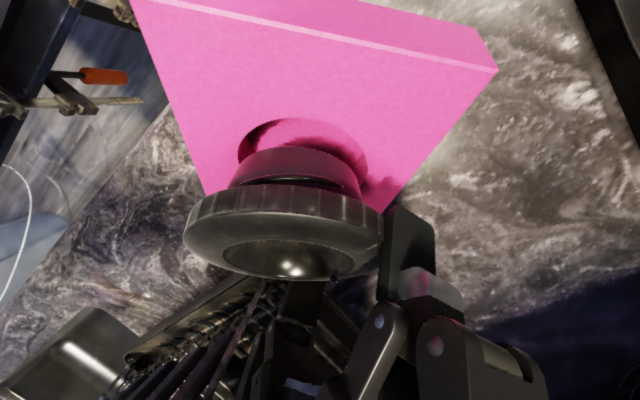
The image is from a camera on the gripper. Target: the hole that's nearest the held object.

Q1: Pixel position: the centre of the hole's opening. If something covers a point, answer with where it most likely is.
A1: (303, 169)

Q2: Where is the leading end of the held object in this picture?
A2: (297, 186)

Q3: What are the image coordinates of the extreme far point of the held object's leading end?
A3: (295, 212)

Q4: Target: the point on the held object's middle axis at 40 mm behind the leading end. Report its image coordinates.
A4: (290, 258)

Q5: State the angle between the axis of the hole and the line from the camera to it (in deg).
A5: 52 degrees

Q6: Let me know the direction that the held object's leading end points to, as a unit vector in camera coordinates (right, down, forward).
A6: [0.04, -0.87, 0.50]

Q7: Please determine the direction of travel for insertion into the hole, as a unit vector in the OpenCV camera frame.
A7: [0.04, -0.85, 0.52]

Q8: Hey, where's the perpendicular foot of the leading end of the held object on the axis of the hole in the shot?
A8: (302, 188)

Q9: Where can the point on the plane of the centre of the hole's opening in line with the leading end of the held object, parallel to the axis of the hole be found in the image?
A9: (299, 166)

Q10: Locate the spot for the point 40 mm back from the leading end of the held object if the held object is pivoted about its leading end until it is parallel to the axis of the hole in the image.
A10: (289, 257)

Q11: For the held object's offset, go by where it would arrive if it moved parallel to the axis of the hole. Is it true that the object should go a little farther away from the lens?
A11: Yes

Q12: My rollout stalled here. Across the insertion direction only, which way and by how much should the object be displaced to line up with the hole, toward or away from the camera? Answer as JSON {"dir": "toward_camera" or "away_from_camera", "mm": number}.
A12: {"dir": "away_from_camera", "mm": 2}

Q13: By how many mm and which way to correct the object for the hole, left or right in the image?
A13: 2 mm right

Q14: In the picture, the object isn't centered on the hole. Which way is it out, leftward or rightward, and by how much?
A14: Leftward, 2 mm
